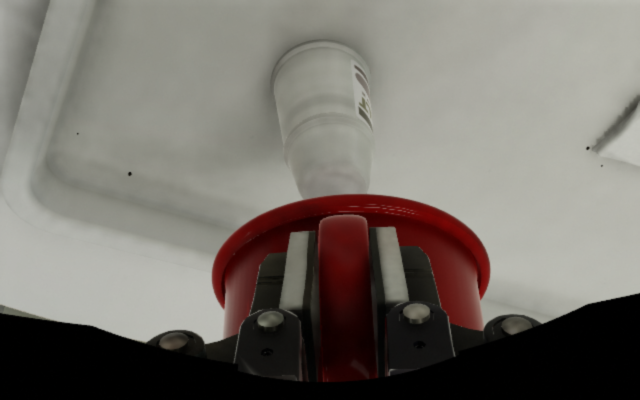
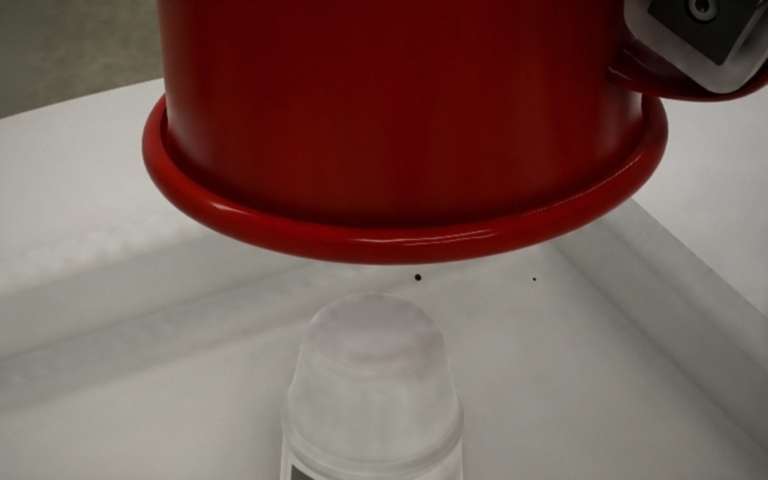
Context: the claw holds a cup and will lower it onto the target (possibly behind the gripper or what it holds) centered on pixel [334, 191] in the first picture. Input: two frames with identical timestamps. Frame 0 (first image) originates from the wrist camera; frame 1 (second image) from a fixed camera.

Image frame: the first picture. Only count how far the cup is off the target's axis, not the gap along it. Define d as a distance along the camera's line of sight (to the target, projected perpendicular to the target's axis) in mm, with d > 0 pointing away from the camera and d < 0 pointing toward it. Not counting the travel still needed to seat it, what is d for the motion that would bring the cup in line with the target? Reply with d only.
5.8

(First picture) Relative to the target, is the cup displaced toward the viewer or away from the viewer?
Toward the viewer

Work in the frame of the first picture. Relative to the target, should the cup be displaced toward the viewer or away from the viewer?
Away from the viewer

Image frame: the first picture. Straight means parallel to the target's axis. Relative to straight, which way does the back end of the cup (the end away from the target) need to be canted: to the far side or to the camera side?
Camera side

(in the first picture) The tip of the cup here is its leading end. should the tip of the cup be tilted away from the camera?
yes

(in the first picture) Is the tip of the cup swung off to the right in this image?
Yes.

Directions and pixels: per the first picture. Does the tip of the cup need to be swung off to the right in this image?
No.

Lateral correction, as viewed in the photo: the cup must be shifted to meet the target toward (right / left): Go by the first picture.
Left

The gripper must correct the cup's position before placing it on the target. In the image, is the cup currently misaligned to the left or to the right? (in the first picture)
To the right
